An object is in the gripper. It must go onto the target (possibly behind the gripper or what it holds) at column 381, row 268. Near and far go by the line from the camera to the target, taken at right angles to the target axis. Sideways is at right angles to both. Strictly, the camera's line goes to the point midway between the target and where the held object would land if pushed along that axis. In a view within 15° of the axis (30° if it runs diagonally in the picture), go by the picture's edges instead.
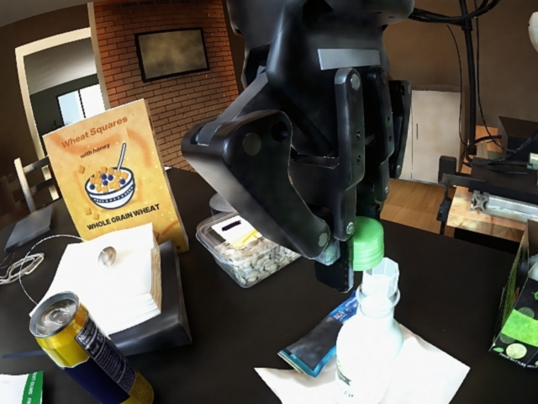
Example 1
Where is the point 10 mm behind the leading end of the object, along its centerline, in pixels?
x=359, y=239
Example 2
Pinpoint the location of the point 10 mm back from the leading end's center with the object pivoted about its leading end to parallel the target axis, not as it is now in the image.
x=360, y=239
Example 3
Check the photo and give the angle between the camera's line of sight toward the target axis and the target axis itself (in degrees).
50
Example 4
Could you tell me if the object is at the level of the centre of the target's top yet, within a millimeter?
no
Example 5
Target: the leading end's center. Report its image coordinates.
x=360, y=254
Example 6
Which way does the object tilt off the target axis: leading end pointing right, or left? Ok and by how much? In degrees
3° right
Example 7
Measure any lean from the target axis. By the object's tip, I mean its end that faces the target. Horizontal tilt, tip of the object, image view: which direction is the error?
Right
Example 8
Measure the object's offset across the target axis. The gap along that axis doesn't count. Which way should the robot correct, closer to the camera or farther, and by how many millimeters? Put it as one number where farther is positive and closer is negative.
-3.0 mm
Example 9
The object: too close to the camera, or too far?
Too far
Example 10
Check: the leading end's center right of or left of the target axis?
left
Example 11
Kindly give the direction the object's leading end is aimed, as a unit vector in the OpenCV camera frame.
[0.22, 0.88, 0.41]
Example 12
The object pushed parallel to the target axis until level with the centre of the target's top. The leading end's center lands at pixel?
x=359, y=263
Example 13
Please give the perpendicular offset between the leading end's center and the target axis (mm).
12.4
